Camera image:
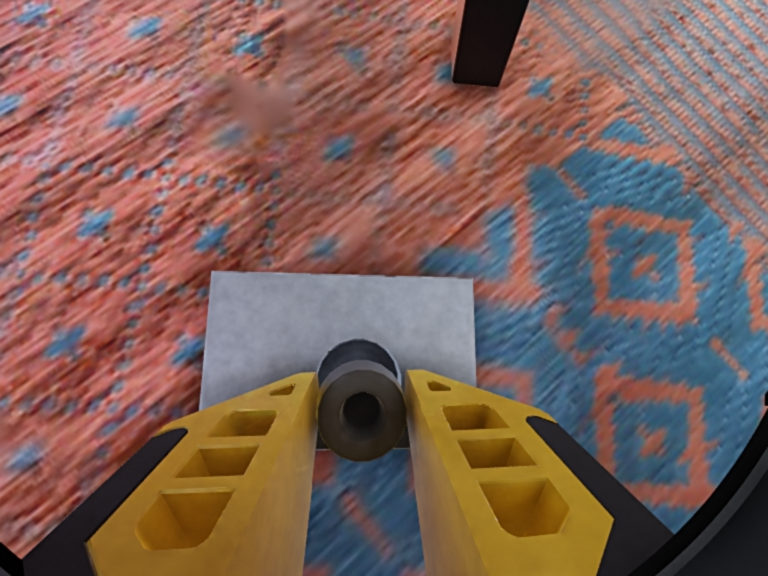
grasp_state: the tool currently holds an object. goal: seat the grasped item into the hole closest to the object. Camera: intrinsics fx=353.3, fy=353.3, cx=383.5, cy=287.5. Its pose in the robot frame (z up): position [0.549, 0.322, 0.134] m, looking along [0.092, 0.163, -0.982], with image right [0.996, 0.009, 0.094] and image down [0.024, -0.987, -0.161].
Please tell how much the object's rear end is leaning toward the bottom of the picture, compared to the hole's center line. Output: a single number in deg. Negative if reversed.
4.2
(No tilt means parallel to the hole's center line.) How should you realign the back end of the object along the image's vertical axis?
Tilt it up
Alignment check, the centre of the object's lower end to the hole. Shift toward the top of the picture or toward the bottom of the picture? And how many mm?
5.8 mm up
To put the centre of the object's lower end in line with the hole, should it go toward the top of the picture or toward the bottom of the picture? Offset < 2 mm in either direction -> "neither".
Up
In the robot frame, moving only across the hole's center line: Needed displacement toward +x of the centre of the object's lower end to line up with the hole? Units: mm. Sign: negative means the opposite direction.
-0.7
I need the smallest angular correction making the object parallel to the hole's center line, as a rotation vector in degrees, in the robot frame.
[-4, -1, 0]
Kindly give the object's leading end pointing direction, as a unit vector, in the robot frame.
[-0.01, 0.07, -1.00]
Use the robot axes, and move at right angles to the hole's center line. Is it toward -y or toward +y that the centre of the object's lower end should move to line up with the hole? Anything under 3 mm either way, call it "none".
+y
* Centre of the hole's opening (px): (358, 382)
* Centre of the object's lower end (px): (360, 403)
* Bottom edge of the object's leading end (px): (360, 448)
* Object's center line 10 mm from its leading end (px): (362, 412)
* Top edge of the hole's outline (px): (359, 338)
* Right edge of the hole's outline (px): (401, 381)
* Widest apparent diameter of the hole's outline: 90 px
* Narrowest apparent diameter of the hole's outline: 86 px
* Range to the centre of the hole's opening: 11.1 cm
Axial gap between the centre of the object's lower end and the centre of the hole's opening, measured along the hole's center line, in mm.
Unclear from nearly end-on: roughly 0 to 12 mm. A look from the side would settle it.
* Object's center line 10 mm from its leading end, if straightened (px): (361, 409)
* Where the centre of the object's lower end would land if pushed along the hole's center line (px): (360, 402)
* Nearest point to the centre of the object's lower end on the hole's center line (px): (358, 383)
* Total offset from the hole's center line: 5.8 mm
